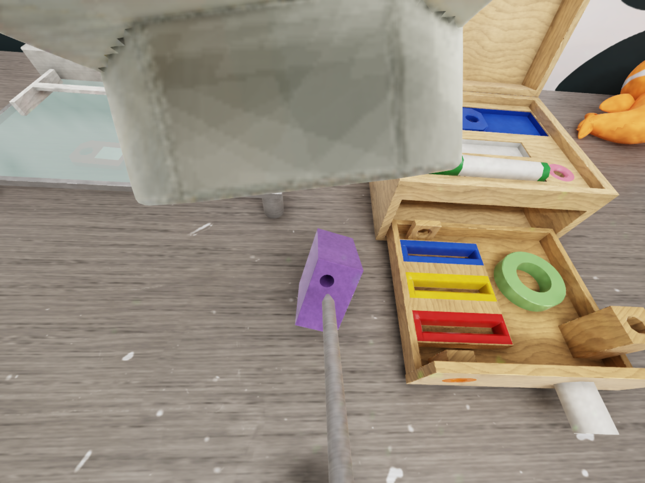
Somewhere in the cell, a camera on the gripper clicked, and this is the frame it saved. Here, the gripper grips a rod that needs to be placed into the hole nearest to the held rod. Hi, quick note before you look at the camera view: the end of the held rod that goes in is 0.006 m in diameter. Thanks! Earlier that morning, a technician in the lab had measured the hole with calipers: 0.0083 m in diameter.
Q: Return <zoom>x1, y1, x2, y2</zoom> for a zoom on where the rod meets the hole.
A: <zoom>280, 240, 380, 340</zoom>
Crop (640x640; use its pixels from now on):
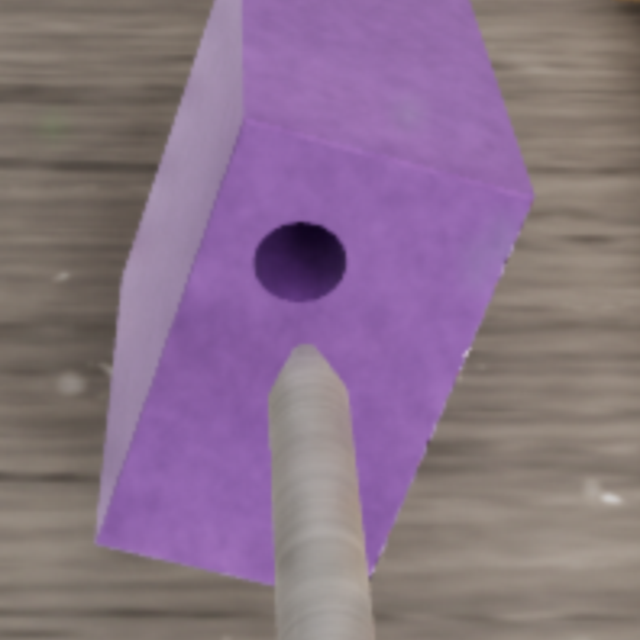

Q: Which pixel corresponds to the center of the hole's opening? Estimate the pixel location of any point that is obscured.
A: [300, 262]

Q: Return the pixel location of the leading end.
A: [304, 353]

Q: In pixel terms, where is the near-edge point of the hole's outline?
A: [297, 222]

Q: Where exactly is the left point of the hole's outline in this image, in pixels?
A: [253, 266]

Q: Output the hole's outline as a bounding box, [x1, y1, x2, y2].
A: [253, 222, 346, 302]

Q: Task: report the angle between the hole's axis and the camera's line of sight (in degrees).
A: 32

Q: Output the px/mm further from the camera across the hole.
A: 9.7

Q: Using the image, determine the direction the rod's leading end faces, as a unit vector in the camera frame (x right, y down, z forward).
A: [-0.03, -0.40, 0.92]

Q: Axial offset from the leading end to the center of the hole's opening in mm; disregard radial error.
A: 18.8 mm

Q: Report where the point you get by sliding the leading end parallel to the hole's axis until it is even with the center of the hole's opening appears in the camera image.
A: [295, 229]

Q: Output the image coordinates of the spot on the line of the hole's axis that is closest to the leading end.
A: [309, 389]

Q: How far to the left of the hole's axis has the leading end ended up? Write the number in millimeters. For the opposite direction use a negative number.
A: 0.2

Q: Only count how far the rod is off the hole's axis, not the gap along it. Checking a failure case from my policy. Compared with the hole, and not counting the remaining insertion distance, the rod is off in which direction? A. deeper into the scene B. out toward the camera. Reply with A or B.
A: B

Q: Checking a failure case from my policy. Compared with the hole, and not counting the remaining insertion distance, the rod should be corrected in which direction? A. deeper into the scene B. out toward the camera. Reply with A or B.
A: A
